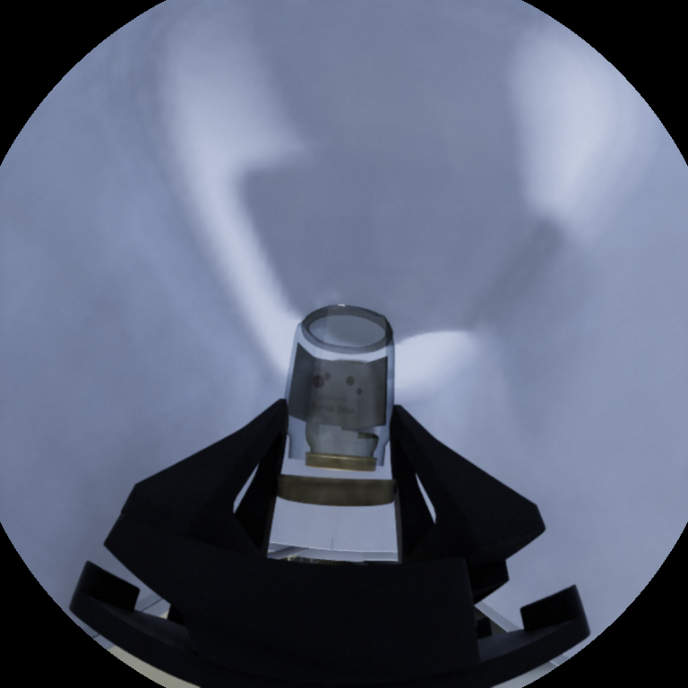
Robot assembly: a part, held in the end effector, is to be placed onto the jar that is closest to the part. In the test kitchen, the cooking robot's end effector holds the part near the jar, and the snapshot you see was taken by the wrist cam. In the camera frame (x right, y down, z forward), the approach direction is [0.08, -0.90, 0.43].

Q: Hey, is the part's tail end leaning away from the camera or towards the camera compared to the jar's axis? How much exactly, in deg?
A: Towards, 4°
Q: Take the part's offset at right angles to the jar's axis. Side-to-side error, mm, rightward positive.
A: 1 mm
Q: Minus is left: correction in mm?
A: -1 mm
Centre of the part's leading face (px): x=336, y=478
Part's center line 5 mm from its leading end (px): x=335, y=490
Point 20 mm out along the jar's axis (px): x=332, y=507
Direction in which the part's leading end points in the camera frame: [0.04, -0.87, 0.49]
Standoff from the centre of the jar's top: 6 mm
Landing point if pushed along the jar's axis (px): x=337, y=463
